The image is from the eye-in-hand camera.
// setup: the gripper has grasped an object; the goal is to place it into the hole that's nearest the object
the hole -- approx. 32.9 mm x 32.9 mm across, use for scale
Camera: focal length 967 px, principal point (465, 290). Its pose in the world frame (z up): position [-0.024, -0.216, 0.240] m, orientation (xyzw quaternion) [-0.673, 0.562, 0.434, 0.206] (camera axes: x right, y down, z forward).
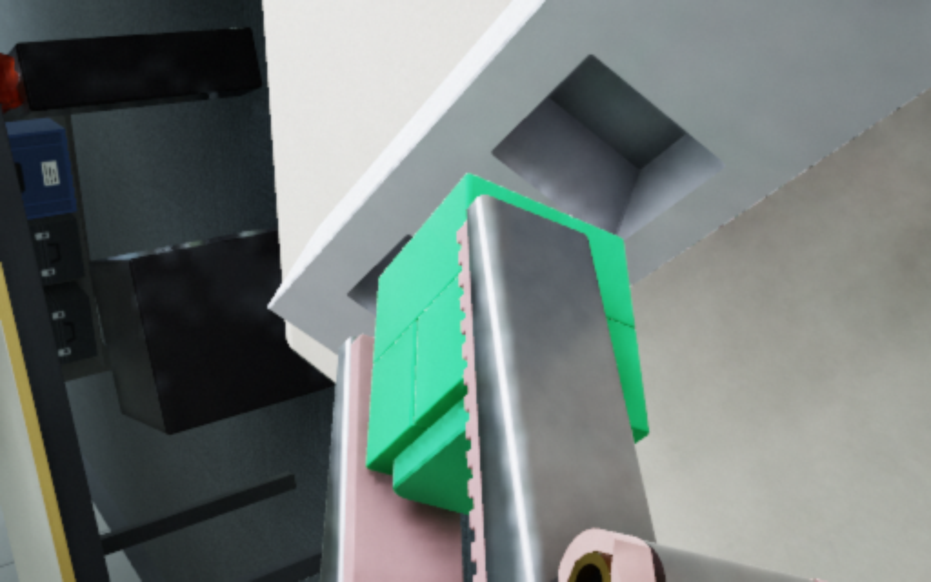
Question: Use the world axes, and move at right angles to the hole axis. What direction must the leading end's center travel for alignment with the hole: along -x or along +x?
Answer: +x
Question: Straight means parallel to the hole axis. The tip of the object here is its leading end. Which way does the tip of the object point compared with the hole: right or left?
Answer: Left
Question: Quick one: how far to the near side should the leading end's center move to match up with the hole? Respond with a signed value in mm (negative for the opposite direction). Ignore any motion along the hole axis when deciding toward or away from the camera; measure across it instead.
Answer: 5.5
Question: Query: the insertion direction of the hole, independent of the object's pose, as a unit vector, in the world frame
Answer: [0.43, 0.49, -0.76]
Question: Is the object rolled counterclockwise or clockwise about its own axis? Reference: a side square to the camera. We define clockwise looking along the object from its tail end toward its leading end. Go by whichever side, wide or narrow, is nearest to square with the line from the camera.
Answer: clockwise
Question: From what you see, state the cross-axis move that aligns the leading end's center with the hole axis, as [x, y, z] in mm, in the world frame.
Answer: [0.8, -10.3, -6.3]
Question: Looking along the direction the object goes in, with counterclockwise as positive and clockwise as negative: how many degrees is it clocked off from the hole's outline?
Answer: 2°
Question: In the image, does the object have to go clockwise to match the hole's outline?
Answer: Yes.
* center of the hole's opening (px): (603, 158)
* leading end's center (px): (498, 259)
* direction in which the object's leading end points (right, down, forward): [0.00, -0.79, 0.62]
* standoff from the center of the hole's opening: 29.1 mm
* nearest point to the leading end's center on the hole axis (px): (563, 262)
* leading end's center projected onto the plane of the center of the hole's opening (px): (543, 158)
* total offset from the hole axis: 12.1 mm
